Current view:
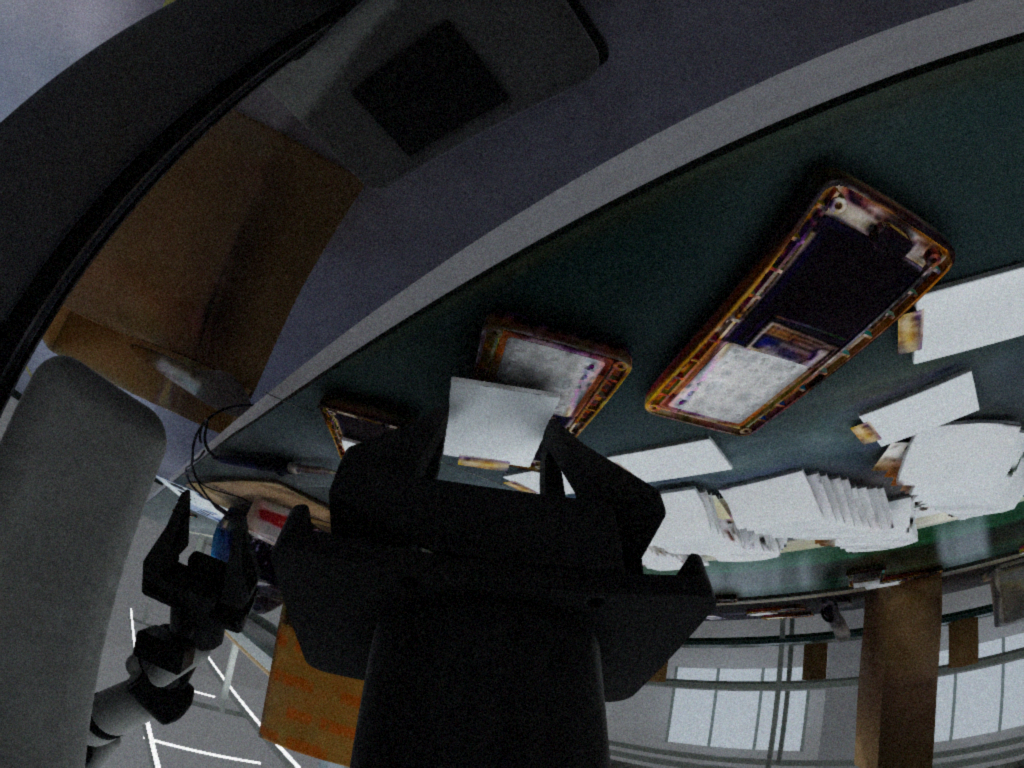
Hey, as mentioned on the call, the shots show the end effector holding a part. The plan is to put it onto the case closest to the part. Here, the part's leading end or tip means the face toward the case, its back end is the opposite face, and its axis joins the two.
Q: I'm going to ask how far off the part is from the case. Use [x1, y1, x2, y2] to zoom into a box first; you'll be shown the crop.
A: [330, 190, 730, 590]
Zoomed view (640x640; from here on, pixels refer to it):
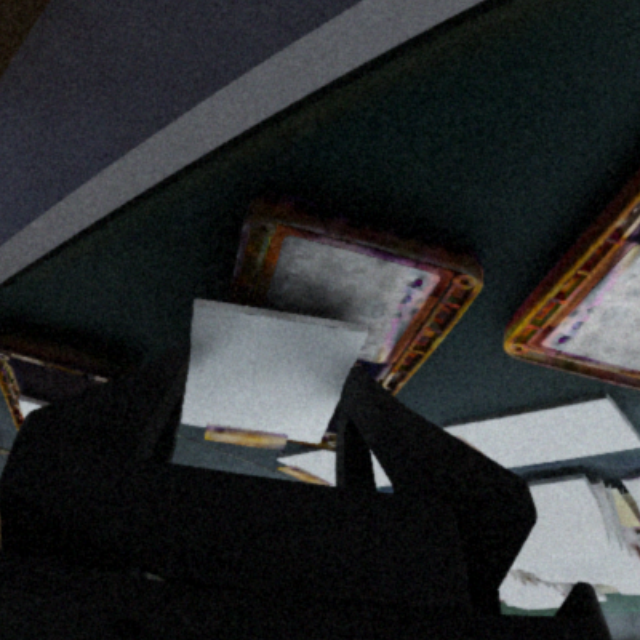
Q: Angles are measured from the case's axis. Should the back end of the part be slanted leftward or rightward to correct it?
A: It should be slanted leftward.
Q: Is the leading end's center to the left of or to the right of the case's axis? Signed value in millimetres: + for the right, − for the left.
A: -11
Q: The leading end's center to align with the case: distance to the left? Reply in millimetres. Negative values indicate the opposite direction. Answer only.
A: -11
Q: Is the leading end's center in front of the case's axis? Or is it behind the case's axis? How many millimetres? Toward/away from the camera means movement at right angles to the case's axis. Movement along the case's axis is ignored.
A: 7 mm in front
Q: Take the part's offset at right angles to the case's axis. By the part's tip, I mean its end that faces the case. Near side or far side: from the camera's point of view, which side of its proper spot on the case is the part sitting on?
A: Near side
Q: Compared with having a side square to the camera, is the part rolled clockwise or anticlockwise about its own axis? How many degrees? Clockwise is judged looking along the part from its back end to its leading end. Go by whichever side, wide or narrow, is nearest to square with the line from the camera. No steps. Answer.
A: 4.7 degrees clockwise
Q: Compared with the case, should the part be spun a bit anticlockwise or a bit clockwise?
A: clockwise
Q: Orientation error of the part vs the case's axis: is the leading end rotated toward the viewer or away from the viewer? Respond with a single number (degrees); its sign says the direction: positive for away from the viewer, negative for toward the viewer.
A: +6.9
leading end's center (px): [265, 376]
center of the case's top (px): [310, 365]
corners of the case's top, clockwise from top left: [239, 205], [495, 272], [350, 456], [195, 420]
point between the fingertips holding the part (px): [267, 373]
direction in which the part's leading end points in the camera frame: [0.07, -0.79, 0.61]
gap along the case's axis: 9 mm
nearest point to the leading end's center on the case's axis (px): [304, 395]
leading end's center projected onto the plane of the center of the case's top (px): [271, 345]
